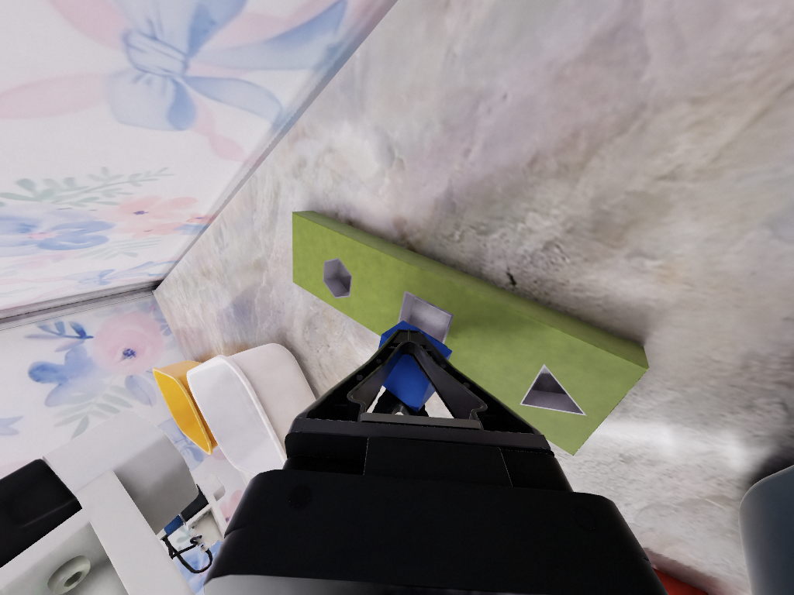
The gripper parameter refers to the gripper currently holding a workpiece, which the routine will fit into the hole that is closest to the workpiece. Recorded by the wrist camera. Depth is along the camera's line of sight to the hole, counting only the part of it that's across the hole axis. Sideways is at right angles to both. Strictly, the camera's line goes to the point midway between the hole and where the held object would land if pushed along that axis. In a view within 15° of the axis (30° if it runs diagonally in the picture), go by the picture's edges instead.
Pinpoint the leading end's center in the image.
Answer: [423, 352]
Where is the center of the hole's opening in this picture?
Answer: [421, 325]
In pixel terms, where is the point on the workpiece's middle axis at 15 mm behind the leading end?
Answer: [409, 365]
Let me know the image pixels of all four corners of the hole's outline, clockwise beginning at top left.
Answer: [406, 292], [451, 315], [437, 357], [396, 333]
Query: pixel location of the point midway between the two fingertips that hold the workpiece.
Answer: [404, 364]
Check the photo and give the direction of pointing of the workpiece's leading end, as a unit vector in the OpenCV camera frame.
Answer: [0.59, -0.31, 0.75]
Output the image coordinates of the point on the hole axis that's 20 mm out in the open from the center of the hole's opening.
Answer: [404, 338]
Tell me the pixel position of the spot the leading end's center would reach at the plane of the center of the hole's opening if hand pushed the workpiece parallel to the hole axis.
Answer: [437, 339]
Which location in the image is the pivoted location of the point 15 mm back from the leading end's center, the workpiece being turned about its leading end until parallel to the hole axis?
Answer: [409, 365]
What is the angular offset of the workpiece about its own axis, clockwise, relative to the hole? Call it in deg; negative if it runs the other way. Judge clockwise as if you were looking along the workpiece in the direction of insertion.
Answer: 3
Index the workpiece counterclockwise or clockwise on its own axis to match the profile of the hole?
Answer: Counterclockwise
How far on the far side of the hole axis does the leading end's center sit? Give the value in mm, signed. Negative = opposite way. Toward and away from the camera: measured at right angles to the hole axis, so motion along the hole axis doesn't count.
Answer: -2.7
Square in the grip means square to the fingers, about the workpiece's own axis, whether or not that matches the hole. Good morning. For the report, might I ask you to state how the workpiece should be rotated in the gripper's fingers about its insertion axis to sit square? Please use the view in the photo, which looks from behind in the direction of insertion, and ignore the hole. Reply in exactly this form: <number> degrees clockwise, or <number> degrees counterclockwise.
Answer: 8 degrees counterclockwise
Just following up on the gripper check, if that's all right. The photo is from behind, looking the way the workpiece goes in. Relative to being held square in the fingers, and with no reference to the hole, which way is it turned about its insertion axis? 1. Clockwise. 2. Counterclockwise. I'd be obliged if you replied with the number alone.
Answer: 1
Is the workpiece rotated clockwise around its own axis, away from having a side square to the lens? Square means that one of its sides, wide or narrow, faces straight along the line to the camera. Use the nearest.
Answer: No
